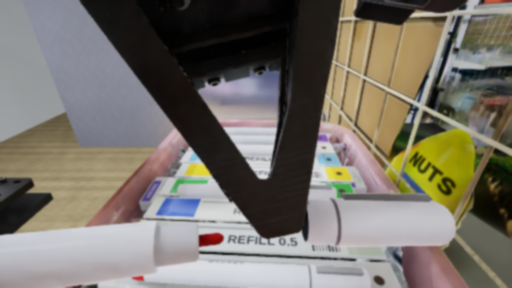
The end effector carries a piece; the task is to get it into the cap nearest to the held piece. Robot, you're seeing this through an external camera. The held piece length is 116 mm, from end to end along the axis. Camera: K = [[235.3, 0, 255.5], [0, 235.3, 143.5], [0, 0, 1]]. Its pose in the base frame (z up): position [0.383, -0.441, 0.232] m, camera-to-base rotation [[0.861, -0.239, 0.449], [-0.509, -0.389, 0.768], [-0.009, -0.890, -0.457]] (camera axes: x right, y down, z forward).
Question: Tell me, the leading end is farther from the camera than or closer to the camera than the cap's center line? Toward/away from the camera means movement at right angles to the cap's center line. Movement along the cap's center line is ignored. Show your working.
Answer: Leading end at (224, 237), cap at (304, 221)
Gap along the axis ≈ 24.1 mm
Pushed straight in, it lands at (307, 238)
Its miss has a component of 1.9 px closer to the camera
Scale that way ≈ 0.7 px/mm
Offset = 1.9 / 0.7 = 2.7 mm
Answer: Closer

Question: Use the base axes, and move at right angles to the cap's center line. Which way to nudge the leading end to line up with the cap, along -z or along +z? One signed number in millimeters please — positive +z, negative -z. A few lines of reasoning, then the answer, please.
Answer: Move down in the image ≈ -4.8 mm, along [-0.38, -0.62, -0.68]
Move farther from the camera ≈ 2.7 mm, along [0.33, 0.59, -0.73]
z: -4.8 × -0.68 + 2.7 × -0.73 = 1.3 mm
Answer: 1.3

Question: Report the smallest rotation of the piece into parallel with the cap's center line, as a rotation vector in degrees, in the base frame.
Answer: [-3, -5, -14]

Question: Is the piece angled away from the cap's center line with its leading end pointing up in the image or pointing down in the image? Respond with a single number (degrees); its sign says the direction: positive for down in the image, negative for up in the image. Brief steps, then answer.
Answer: Leading end at (224, 237)
30 mm back along its center line: (106, 252)
If it were straight, that would be at (119, 237)
The difference has a component of 13.6 px down in the image
At about 4.08 px/mm, that's 13.6 / 4.08 = 3.3 mm
Its tail end leans asin(3.3 / 30) = 6° that way, so its leading end points up in the image
Answer: -6

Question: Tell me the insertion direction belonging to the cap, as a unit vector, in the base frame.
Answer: [0.86, -0.51, -0.02]

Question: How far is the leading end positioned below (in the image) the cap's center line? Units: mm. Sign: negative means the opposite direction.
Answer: 4.8

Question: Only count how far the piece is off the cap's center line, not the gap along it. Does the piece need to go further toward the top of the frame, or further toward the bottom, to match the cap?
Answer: Further toward the top

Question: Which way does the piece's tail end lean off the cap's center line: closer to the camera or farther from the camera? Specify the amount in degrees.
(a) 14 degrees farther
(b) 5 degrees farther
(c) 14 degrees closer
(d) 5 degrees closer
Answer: c
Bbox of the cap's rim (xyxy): [300, 202, 308, 241]
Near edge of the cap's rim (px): (308, 220)
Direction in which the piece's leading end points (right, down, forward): [0.96, -0.01, 0.27]
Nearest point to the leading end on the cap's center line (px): (225, 220)
